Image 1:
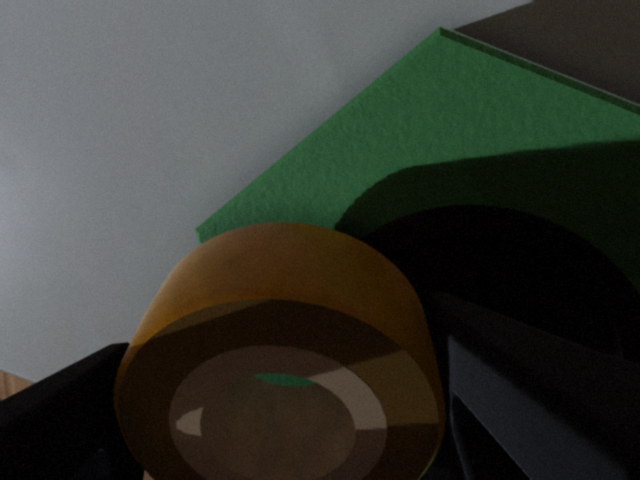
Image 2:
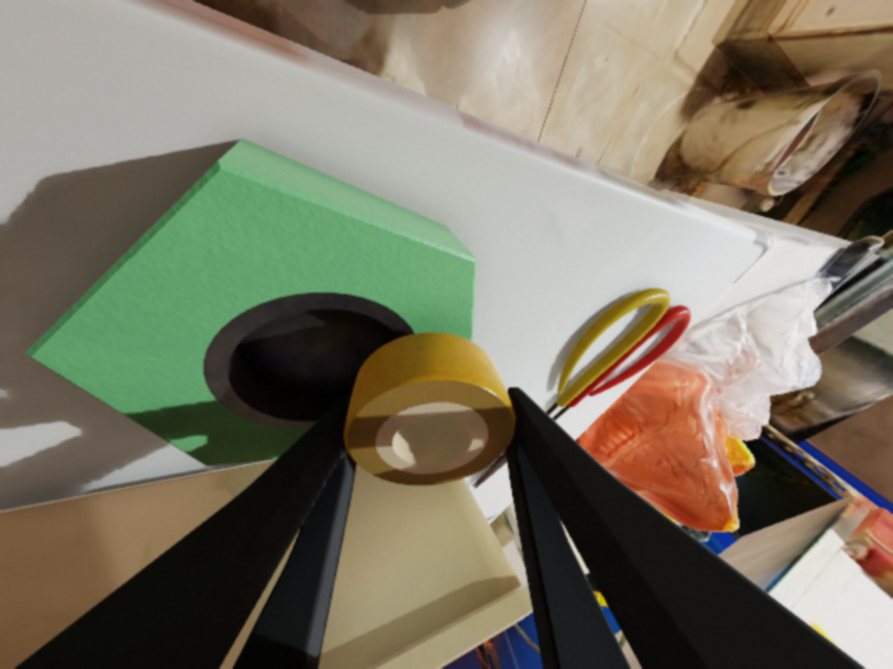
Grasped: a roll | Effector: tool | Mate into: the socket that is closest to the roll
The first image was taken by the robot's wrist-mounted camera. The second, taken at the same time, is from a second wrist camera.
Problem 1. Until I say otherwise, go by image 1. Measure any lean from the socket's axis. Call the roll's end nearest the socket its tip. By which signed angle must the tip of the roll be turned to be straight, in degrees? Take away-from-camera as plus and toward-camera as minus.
+4.1°

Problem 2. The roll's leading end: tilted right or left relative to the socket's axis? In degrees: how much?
16.1° left

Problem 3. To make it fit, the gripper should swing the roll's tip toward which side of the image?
Right
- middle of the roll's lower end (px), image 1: (290, 339)
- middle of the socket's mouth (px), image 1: (468, 363)
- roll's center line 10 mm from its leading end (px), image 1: (284, 384)
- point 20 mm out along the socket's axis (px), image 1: (461, 448)
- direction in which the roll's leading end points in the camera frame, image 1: [0.04, -0.48, 0.88]
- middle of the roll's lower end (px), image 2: (428, 389)
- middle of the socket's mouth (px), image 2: (328, 373)
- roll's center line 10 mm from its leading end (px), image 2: (430, 415)
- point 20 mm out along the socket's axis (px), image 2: (332, 437)
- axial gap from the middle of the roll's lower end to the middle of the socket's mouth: 8.7 mm
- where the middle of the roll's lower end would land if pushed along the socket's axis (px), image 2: (420, 368)
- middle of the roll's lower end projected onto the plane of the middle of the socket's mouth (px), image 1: (307, 314)

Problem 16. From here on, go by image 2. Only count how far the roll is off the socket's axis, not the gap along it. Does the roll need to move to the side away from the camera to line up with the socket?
No

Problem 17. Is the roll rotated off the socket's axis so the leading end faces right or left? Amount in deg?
13.5° right

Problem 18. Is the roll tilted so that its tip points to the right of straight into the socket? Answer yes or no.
yes
